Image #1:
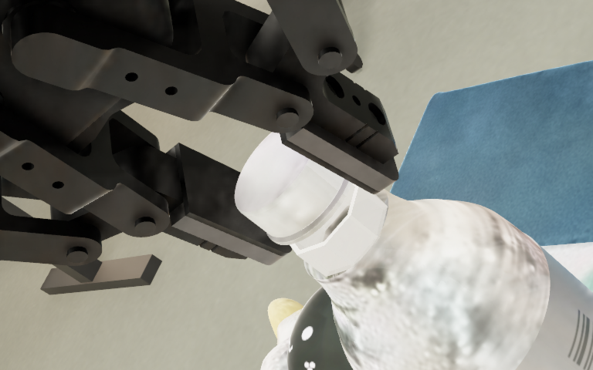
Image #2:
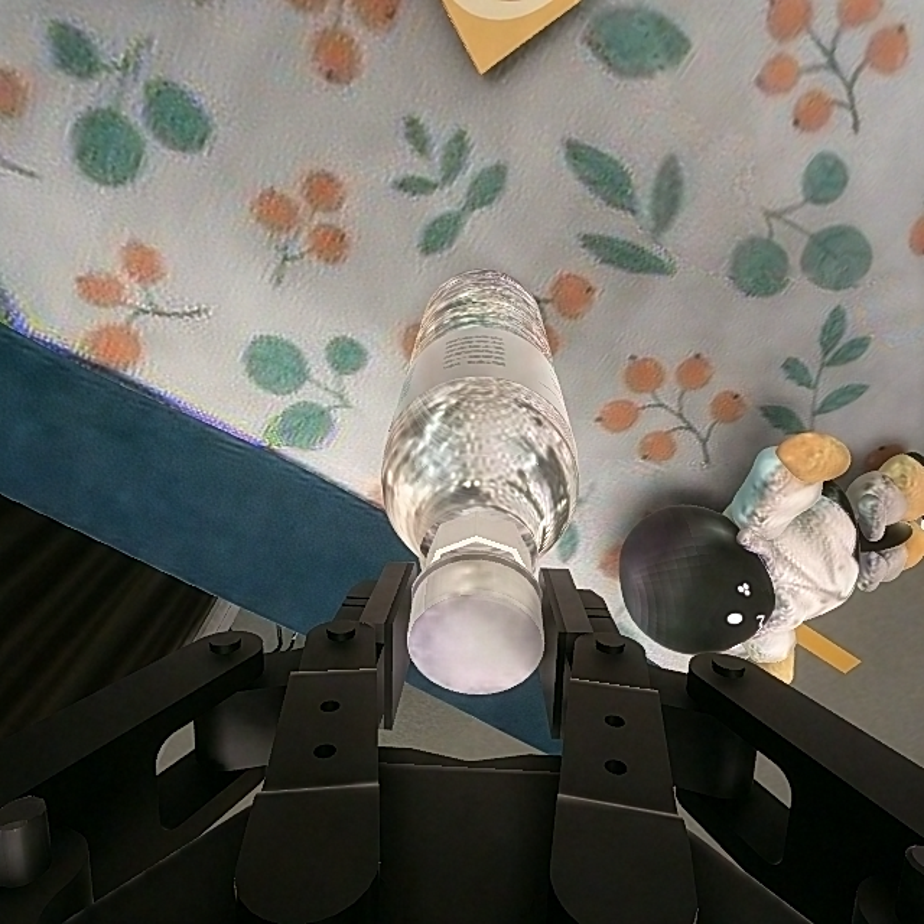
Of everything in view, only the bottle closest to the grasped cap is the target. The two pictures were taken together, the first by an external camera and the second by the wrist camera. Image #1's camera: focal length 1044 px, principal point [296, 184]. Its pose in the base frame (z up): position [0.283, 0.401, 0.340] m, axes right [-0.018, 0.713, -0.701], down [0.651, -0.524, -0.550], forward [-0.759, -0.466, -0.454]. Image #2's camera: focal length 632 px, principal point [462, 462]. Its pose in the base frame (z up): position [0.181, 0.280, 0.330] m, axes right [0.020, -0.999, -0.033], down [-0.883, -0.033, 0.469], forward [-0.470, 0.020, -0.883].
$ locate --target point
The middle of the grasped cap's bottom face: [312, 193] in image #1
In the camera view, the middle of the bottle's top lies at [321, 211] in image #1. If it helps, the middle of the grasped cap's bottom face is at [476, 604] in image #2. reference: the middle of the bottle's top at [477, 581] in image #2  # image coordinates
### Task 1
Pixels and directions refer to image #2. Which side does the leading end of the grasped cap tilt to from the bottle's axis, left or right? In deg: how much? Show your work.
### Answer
Leading end at [476, 604]
10 mm back along its center line: [475, 634]
If it were straight, that would be at [475, 634]
The difference has a component of 0.5 px left
At about 4.53 px/mm, that's 0.5 / 4.53 = 0.1 mm
Its tail end leans asin(0.1 / 10) = 1° that way, so its leading end points right
Final answer: 1° right

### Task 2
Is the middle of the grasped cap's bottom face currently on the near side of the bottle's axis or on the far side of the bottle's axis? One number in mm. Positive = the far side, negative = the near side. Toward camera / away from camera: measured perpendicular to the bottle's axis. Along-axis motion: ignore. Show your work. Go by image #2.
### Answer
Image #2: leading end at [476, 604], bottle at [477, 581]
Image #1: leading end at [312, 193], bottle at [321, 211]
Let g be the gap along the axis, d the offset away from image #2's camera, and s the offset to the right in image #2
s ≈ -0.2 mm
In image #2 it looks 5.3 mm out along the axis: 0.62 g + 0.78 d = 5.3
In image #1 it looks 4.8 mm out along the axis: 0.87 g + 0.42 d + 0.25 s = 4.8
Solving: g = 3.7 mm, d = 3.8 mm
Final answer: 3.8
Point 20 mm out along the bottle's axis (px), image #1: [265, 168]
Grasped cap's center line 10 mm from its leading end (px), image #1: [284, 171]
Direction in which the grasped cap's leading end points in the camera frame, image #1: [0.69, 0.56, 0.46]
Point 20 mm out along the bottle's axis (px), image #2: [476, 642]
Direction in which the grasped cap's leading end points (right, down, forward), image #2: [0.04, -0.47, 0.88]
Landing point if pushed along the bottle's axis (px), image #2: [476, 593]
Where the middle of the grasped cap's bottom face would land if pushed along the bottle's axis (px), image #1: [322, 201]
